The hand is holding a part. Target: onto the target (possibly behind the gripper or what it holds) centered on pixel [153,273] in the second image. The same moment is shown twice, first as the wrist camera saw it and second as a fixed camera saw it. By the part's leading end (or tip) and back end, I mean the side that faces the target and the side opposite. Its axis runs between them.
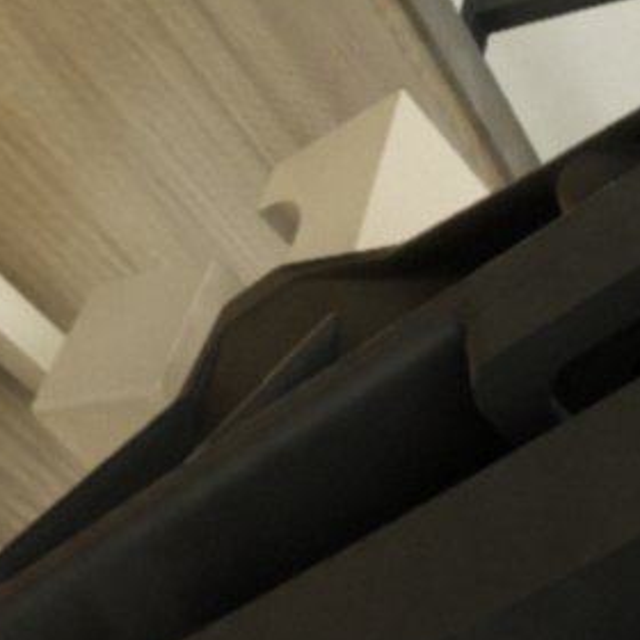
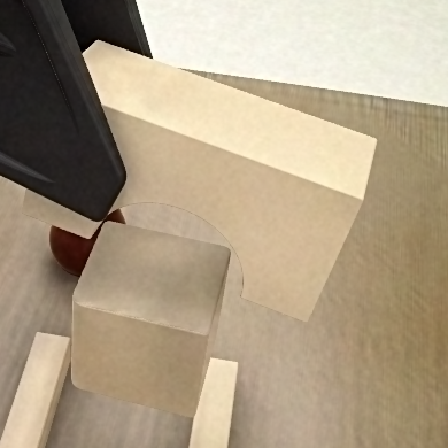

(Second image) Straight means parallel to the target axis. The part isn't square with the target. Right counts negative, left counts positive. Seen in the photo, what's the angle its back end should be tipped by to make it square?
10°
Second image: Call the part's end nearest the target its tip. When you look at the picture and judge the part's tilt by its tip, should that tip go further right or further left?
The tip should go further right.
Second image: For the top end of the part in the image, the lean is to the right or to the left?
right
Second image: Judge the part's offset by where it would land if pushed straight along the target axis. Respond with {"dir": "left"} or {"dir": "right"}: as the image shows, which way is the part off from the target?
{"dir": "right"}
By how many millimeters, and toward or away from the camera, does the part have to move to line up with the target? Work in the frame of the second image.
1.5 mm toward the camera.
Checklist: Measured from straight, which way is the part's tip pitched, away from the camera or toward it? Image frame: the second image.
The tip is pitched 11° toward the camera.
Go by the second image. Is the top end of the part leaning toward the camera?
No
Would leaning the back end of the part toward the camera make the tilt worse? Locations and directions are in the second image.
No
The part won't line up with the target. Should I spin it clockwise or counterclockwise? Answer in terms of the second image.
Spin it 3° counterclockwise.
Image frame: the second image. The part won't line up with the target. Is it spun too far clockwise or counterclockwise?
It's spun 3° too far clockwise.
